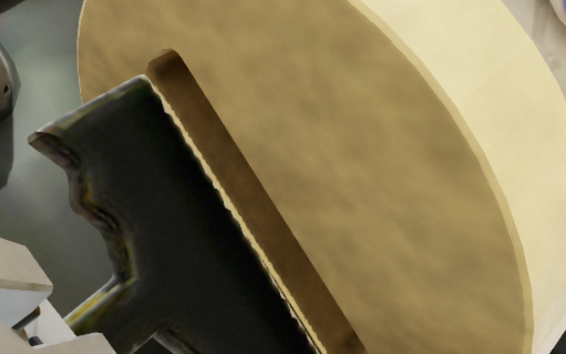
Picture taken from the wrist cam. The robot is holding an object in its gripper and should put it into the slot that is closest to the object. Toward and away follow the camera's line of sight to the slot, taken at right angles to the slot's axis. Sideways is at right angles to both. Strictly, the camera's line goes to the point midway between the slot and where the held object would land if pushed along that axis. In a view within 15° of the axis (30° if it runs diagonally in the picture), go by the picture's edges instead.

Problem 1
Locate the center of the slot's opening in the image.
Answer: [256, 215]
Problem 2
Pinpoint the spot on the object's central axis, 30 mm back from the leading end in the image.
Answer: [131, 318]
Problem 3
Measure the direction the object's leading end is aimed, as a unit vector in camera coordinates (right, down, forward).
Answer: [0.67, -0.50, 0.54]
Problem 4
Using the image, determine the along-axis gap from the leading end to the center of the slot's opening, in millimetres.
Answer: 5.3 mm
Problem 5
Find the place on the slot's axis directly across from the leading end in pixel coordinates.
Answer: [240, 227]
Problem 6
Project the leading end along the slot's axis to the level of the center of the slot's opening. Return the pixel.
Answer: [253, 220]
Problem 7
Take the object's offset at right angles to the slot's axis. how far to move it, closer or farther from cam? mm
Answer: closer, 2.7 mm
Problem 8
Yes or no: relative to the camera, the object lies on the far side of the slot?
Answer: Yes
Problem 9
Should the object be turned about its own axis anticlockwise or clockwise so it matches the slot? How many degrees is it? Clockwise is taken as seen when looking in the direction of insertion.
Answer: anticlockwise, 6°
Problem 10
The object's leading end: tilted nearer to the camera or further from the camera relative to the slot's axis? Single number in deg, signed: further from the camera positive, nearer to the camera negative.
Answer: -5
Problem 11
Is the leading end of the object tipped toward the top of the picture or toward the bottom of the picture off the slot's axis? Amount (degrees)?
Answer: up, 1°
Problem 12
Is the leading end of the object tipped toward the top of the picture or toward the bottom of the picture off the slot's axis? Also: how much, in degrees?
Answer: up, 1°
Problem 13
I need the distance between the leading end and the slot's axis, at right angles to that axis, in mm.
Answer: 2.7 mm
